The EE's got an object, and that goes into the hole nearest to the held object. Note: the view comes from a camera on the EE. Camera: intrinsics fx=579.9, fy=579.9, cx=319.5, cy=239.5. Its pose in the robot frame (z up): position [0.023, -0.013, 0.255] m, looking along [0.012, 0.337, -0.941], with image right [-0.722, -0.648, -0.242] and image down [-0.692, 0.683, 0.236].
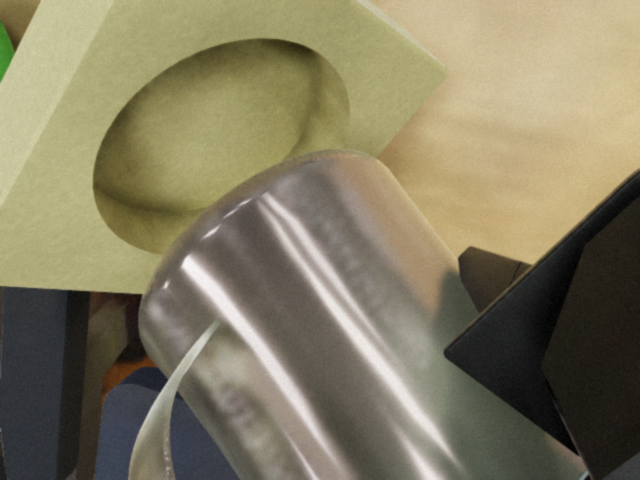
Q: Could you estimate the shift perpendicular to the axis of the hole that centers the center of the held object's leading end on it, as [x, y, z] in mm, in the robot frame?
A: [-1.6, -4.9, -2.5]
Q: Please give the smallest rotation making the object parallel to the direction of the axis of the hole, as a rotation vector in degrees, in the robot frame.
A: [-1, 9, -1]
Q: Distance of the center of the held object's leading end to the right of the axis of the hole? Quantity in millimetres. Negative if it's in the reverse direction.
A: -5.7
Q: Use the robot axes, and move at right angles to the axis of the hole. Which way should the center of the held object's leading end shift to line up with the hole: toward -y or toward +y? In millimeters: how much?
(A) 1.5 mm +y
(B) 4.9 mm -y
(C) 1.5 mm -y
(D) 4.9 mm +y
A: B
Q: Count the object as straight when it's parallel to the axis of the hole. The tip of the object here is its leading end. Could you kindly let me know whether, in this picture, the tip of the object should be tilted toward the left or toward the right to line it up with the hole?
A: The tip should be tilted toward the right.
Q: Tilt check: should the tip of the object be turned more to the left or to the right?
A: right
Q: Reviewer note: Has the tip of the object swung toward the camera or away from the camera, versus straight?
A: The tip has swung 7° toward the camera.
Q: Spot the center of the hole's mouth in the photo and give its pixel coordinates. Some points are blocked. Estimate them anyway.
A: (233,162)
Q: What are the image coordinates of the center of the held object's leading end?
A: (262,248)
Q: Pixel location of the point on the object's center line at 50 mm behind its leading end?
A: (380,400)
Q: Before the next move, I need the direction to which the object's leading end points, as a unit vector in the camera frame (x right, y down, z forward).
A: [-0.59, -0.71, 0.39]
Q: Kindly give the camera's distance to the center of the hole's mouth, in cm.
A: 17.5 cm
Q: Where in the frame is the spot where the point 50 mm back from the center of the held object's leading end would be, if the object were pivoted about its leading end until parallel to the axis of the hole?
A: (359,409)
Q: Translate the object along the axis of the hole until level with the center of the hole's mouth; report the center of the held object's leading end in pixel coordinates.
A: (216,171)
